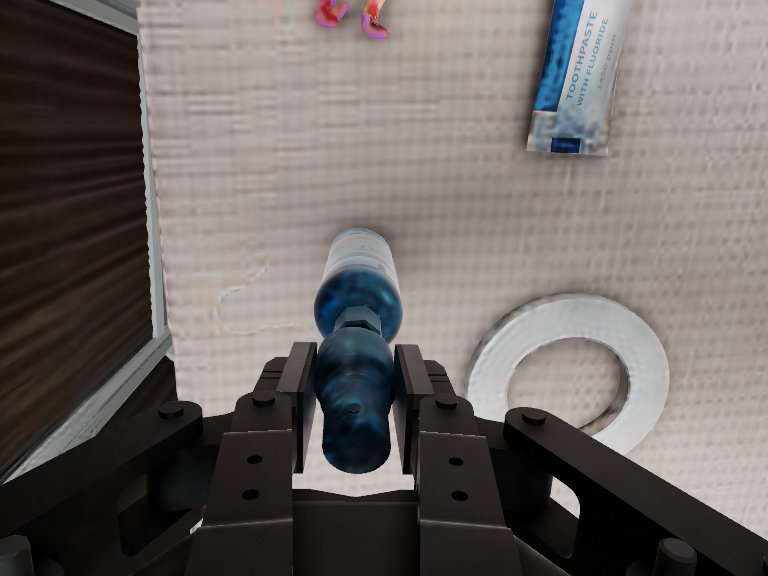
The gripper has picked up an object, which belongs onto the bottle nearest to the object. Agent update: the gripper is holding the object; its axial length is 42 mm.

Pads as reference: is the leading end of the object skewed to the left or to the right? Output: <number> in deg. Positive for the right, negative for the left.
0
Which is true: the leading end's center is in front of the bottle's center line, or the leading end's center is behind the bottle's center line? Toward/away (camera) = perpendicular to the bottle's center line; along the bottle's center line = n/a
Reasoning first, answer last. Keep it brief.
Leading end at (355, 358), bottle at (357, 343)
Gap along the axis ≈ 23.3 mm
Pushed straight on, it lands at (356, 331)
Its miss has a component of 11.6 px toward the viewer
Scale that way ≈ 2.53 px/mm
Offset = 11.6 / 2.53 = 4.6 mm
So: In front
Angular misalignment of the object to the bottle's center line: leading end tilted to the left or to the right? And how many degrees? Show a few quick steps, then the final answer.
Leading end at (355, 358)
30 mm back along its center line: (353, 418)
If it were straight, that would be at (352, 405)
The difference has a component of 1.4 px to the right
At about 3.73 px/mm, that's 1.4 / 3.73 = 0.4 mm
Its tail end leans asin(0.4 / 30) = 1° that way, so its leading end points to the left
So: 1° left
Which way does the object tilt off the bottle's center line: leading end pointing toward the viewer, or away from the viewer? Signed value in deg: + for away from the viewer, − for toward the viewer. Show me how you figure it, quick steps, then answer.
If it were straight, the object would be seen about 24° from end-on
It's seen about 32° from end-on
Its tail end leans 32 - 24 = 8° away from the viewer, so its leading end points toward the viewer
So: -8
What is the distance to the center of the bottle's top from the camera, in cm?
19.1 cm
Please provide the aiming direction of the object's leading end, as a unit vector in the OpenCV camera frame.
[-0.03, -0.41, 0.91]
